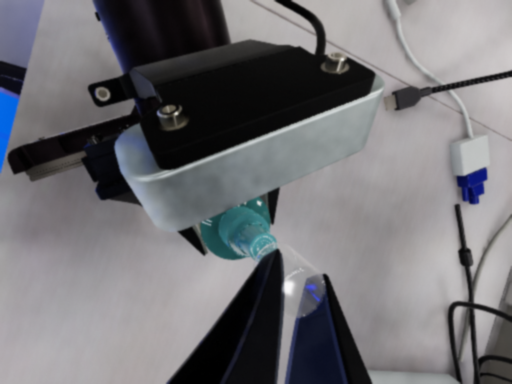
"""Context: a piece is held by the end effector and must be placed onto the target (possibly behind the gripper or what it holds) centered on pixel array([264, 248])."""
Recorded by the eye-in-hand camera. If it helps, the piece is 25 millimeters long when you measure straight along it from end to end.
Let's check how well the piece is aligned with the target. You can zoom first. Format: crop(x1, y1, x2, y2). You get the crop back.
crop(230, 190, 340, 300)
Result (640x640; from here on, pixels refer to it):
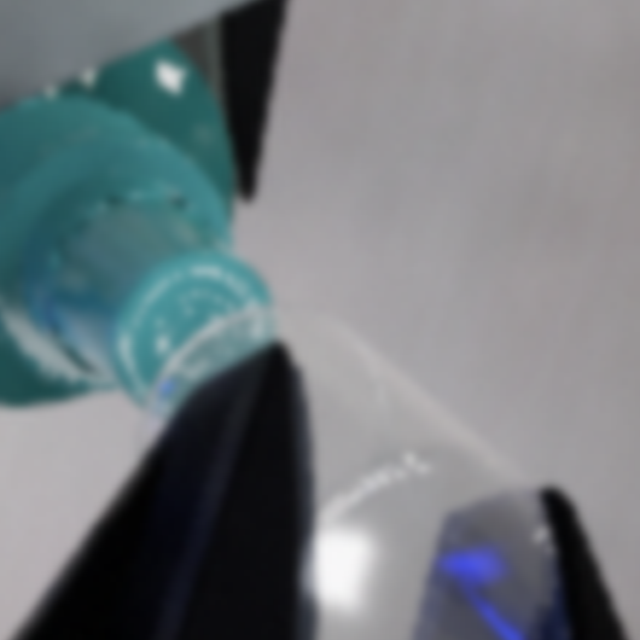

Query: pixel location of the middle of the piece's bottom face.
(264, 436)

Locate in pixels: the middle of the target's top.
(198, 338)

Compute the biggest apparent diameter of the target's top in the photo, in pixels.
180 px

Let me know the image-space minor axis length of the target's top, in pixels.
158 px

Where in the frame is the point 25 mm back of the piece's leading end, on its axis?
(419, 597)

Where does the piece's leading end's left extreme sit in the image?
(134, 453)

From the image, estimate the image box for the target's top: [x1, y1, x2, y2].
[112, 252, 280, 424]

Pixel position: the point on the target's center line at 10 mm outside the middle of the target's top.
(244, 380)

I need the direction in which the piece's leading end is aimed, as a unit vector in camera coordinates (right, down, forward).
[-0.30, -0.13, 0.94]

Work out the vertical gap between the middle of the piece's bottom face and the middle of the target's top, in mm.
11.0 mm

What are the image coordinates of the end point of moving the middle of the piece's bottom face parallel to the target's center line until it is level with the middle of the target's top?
(212, 386)

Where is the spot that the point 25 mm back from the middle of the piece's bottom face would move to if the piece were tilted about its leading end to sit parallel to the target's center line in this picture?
(427, 591)

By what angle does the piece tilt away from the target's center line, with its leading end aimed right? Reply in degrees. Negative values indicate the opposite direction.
+1

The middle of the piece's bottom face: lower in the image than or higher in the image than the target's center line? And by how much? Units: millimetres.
lower, 4.2 mm

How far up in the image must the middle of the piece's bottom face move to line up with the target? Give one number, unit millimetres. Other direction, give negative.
+4.2
